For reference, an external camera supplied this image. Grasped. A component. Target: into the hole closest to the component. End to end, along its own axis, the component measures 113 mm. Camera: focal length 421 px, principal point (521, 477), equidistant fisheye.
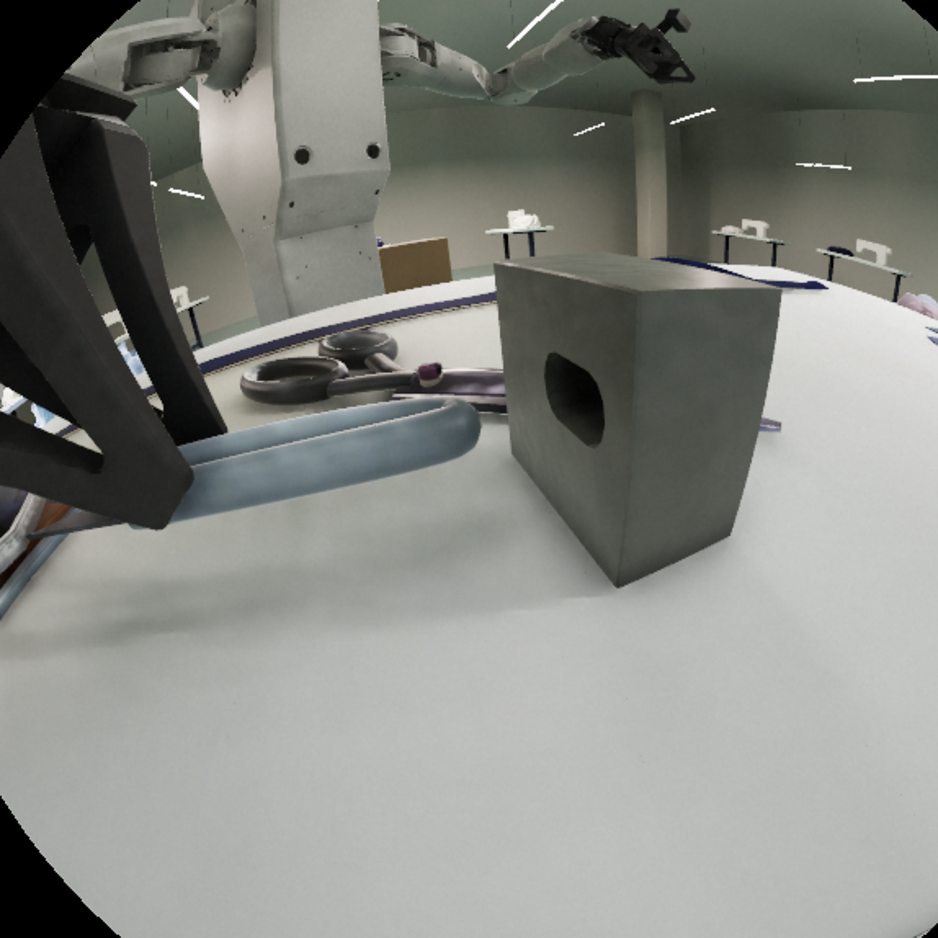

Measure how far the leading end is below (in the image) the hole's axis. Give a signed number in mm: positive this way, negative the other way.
0.5
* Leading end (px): (480, 422)
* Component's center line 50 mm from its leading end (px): (223, 471)
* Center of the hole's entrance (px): (571, 397)
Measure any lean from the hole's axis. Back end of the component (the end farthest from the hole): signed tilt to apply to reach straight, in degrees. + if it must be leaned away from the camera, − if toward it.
-4.5°
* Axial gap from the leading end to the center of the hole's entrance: 18.5 mm
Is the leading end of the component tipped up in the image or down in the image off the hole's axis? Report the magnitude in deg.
Down, 5.0°
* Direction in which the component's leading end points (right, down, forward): [0.96, -0.18, 0.21]
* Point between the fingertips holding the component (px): (196, 477)
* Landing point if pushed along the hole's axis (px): (571, 400)
